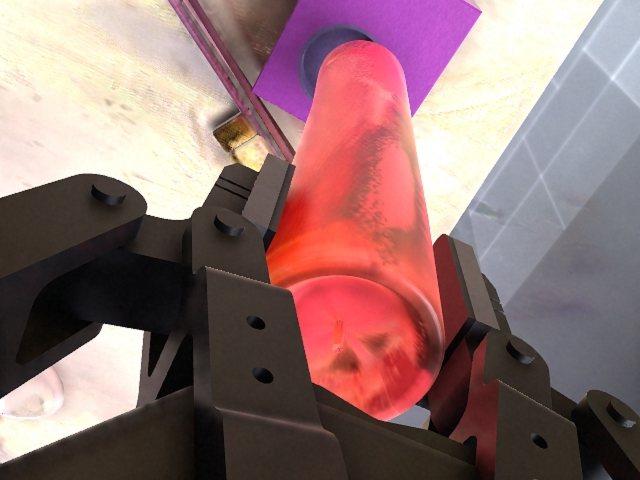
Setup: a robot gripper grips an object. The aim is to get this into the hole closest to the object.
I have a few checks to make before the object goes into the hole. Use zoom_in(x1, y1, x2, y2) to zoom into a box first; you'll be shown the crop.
zoom_in(200, 0, 480, 280)
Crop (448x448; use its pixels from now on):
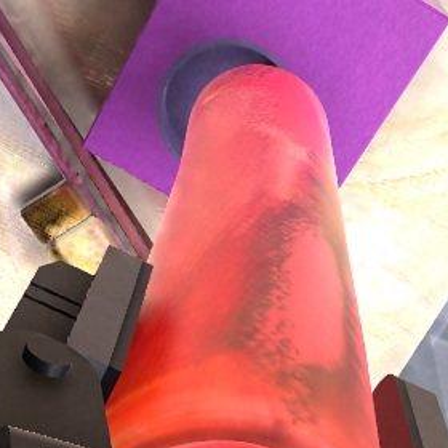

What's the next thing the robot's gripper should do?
Shift the object 9 mm left and 1 mm down in the image. Then push it straight in.
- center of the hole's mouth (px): x=228, y=113
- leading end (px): x=258, y=134
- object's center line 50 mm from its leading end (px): x=250, y=191
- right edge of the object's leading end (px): x=329, y=136
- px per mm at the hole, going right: 3.5
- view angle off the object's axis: 15 degrees
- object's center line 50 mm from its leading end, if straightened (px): x=251, y=196
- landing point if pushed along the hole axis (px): x=260, y=110
